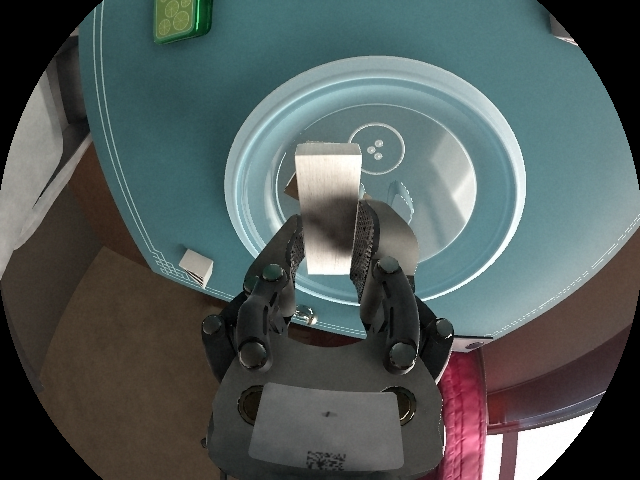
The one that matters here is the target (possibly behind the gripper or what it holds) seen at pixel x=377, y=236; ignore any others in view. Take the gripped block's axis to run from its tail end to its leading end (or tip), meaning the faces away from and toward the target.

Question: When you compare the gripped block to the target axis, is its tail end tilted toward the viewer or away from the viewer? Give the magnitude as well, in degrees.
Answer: 0°
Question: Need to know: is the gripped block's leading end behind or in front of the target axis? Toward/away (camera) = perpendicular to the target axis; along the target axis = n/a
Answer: in front
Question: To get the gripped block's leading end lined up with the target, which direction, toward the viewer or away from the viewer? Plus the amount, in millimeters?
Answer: away, 27.9 mm
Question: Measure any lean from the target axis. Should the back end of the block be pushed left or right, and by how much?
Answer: Left, 7°
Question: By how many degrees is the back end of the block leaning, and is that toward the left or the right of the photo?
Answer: 7°, toward the right.
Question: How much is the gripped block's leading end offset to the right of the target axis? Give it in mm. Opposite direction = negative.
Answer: -33.4
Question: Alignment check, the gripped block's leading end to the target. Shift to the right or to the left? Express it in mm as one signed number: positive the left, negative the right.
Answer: -33.4
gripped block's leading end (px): (328, 212)
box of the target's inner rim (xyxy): [235, 79, 515, 304]
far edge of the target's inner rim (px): (364, 304)
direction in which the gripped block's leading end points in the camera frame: [0.03, -0.73, 0.68]
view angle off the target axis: 46°
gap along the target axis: 9.7 mm
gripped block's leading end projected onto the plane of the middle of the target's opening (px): (330, 203)
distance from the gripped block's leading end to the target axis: 43.5 mm
